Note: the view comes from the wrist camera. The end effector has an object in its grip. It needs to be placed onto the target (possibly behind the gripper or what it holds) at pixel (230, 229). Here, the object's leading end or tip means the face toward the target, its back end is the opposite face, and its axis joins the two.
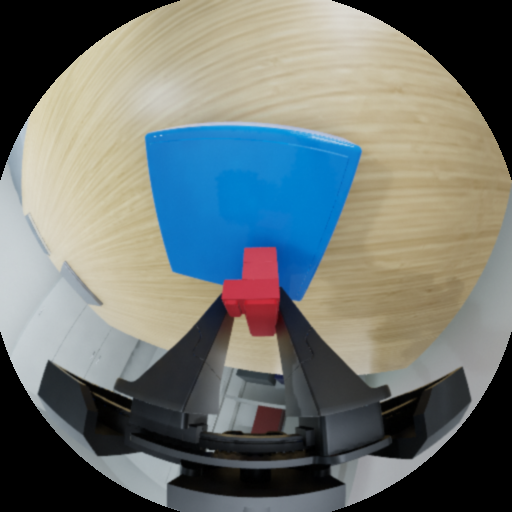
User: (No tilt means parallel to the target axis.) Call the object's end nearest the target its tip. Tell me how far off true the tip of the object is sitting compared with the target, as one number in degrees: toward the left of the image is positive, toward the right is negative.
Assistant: 14°
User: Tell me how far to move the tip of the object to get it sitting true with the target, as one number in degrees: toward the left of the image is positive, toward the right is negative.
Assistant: -14°
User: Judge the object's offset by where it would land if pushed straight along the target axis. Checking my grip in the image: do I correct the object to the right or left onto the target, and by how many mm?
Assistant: Left, 26 mm
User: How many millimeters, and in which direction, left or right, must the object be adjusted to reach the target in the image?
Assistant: 26 mm, left
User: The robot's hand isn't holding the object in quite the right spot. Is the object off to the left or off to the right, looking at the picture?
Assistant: It's off to the right.
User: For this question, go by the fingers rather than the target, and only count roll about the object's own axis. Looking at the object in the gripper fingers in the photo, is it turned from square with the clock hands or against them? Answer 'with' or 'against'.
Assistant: against
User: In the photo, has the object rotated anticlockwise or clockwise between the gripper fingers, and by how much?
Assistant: It has rotated 4° anticlockwise between the fingers.
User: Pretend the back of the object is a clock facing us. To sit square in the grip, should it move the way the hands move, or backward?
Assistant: It should move the way the hands move, 4°.
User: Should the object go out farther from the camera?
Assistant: No
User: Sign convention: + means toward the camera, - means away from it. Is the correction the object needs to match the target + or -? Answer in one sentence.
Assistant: The correction is +.
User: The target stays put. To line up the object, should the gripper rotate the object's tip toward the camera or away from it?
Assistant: Rotate the tip 3° away from the camera.
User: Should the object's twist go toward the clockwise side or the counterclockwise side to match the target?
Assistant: clockwise
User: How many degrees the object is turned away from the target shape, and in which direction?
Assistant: 8° counterclockwise
